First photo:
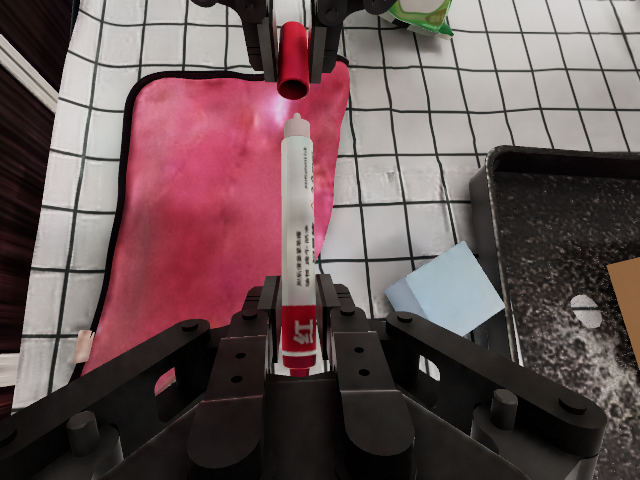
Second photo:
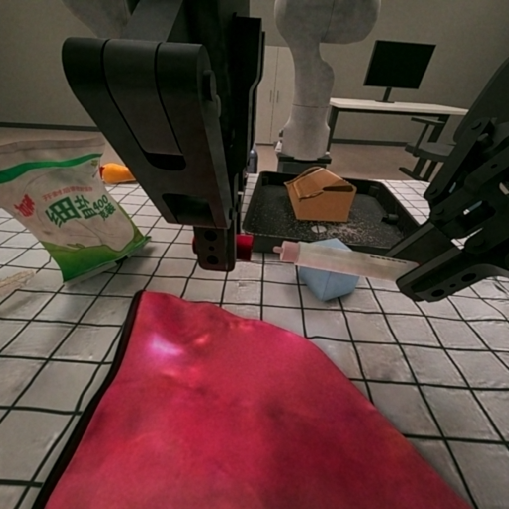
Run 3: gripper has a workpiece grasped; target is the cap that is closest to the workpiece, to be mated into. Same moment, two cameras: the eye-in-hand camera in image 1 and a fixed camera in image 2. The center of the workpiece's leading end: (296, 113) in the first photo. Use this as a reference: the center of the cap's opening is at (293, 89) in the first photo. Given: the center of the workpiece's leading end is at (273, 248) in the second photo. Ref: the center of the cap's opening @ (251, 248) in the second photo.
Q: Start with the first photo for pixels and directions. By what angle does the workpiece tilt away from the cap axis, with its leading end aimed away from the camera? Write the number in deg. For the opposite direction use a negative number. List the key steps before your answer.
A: Leading end at (296, 113)
50 mm back along its center line: (297, 212)
If it were straight, that would be at (297, 208)
The difference has a component of 4.2 px away from the camera
At about 0.77 px/mm, that's 4.2 / 0.77 = 5.5 mm
Its rear end leans asin(5.5 / 50) = 6° that way, so its leading end points towards the camera
So: -6

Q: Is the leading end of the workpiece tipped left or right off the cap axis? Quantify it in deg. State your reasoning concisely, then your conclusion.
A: Leading end at (296, 113)
50 mm back along its center line: (297, 212)
If it were straight, that would be at (297, 208)
The difference has a component of 0.9 px right
At about 2.18 px/mm, that's 0.9 / 2.18 = 0.4 mm
Its rear end leans asin(0.4 / 50) = 0° that way
So: 0°
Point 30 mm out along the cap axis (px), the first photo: (293, 142)
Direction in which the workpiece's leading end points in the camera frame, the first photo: [-0.02, -0.99, 0.16]
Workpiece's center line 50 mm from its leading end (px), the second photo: (349, 262)
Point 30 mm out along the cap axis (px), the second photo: (299, 252)
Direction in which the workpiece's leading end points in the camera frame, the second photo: [-0.98, -0.17, -0.05]
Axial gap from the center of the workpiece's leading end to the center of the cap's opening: 13.4 mm
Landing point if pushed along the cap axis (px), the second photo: (252, 246)
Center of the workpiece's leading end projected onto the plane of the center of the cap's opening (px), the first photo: (296, 90)

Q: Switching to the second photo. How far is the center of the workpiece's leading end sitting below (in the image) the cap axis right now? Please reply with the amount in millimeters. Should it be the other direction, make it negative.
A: -1.0

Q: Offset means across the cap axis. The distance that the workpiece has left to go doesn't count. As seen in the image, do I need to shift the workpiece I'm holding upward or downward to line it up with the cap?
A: downward
